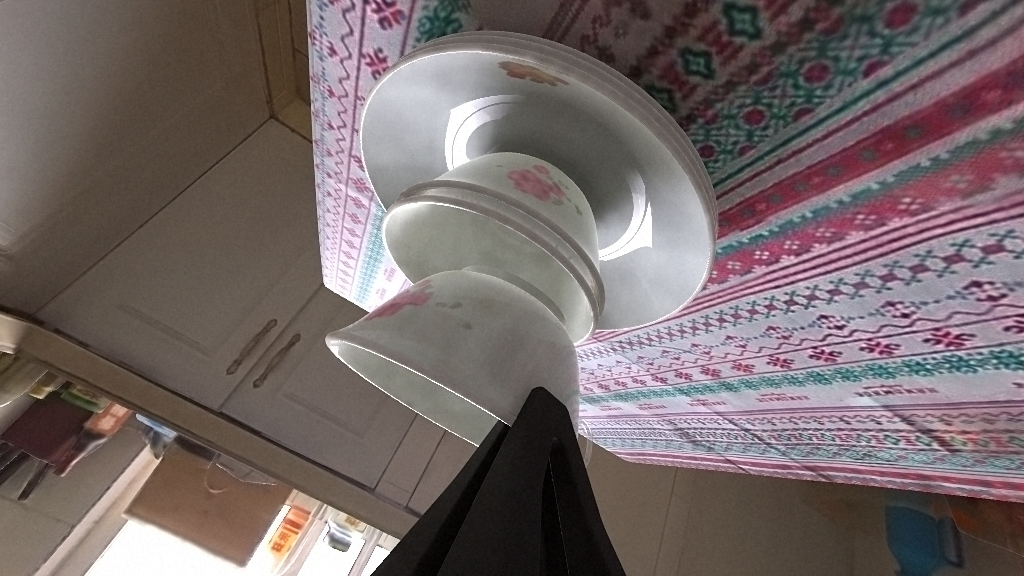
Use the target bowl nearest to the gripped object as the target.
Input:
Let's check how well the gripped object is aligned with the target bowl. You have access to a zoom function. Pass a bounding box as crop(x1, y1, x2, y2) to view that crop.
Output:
crop(330, 60, 800, 530)
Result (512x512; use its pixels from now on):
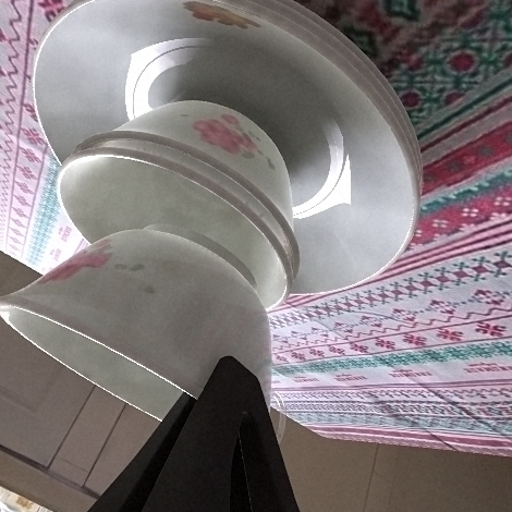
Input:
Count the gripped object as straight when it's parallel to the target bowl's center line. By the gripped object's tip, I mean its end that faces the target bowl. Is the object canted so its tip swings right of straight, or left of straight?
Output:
Right
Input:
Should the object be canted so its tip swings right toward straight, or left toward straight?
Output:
Left
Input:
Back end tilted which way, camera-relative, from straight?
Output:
Away from the camera.
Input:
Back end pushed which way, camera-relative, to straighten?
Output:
Toward the camera.
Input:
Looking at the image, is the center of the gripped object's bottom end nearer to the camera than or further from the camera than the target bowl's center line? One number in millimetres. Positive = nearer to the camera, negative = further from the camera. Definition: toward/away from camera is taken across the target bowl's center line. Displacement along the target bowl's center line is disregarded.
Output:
5.3
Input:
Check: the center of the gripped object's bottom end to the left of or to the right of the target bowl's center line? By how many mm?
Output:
Right, 14.5 mm
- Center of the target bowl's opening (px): (167, 247)
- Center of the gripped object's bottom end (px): (196, 266)
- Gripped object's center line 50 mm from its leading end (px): (135, 377)
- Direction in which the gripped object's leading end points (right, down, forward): [0.44, -0.78, 0.45]
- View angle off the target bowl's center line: 64 deg
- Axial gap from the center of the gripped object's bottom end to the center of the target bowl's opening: 4.1 mm
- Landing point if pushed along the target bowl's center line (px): (200, 258)
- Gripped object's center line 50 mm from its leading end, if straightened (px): (140, 379)
